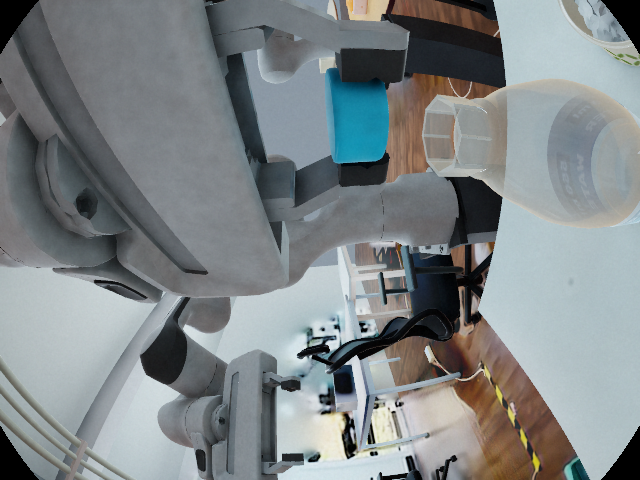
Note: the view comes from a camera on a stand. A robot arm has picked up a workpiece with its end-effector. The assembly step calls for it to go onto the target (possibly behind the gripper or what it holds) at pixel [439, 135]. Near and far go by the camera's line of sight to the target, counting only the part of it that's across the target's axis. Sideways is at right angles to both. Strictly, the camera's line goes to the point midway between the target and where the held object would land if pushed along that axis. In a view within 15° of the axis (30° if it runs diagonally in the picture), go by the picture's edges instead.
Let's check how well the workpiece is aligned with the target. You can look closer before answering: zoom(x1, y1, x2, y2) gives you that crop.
zoom(280, 10, 500, 230)
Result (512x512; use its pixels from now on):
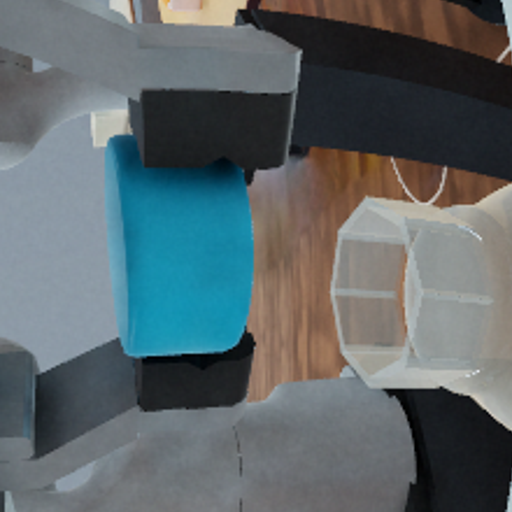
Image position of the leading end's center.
(223, 241)
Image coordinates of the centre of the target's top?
(370, 291)
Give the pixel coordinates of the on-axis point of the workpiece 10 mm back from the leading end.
(151, 244)
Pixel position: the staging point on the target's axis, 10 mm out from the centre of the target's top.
(301, 288)
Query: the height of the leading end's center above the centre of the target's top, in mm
17
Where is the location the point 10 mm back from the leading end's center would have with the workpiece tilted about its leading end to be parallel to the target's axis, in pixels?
(151, 242)
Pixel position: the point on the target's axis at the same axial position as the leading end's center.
(245, 287)
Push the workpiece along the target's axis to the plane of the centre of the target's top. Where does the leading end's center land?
(338, 246)
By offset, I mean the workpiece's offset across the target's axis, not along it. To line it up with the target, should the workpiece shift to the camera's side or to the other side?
the camera's side
